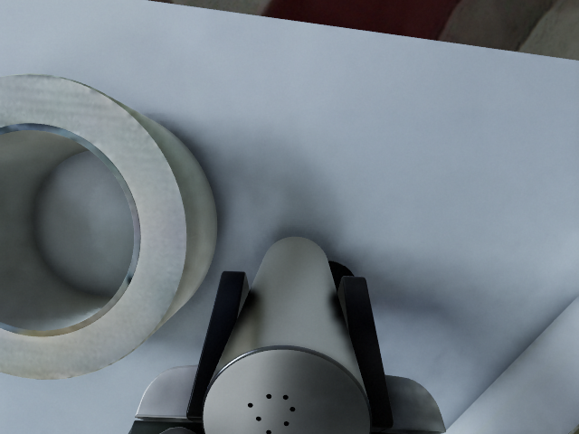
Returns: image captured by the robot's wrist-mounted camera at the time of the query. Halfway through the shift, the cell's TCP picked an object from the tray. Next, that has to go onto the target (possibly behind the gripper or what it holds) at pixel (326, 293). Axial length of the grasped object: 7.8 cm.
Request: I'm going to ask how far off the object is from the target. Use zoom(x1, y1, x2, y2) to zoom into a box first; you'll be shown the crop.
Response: zoom(120, 104, 450, 434)
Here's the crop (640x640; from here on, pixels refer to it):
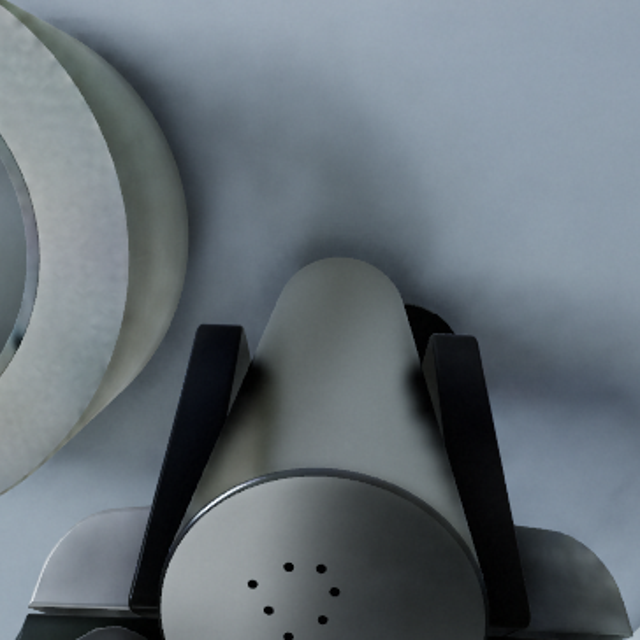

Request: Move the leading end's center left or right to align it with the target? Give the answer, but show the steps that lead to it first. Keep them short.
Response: Leading end at (340, 320), target at (400, 367)
Gap along the axis ≈ 6.4 mm
Pushed straight on, it lands at (340, 313)
Its miss has a component of 51.5 px left
Scale that way ≈ 3.93 px/mm
Offset = 51.5 / 3.93 = 13.1 mm
So: right

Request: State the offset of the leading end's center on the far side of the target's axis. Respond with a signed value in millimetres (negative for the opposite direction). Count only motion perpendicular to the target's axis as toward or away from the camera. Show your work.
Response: Leading end at (340, 320), target at (400, 367)
Gap along the axis ≈ 6.4 mm
Pushed straight on, it lands at (340, 313)
Its miss has a component of 60.9 px to the near side
Scale that way ≈ 3.85 px/mm
Offset = 60.9 / 3.85 = 15.8 mm
So: -15.8

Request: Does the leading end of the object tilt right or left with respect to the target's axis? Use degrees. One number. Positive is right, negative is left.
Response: 1

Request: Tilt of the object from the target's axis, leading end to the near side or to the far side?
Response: near side

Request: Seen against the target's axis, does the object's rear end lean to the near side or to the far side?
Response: far side
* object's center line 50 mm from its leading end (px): (332, 444)
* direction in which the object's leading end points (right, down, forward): [0.04, -0.17, 0.98]
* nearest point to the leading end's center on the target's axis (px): (402, 376)
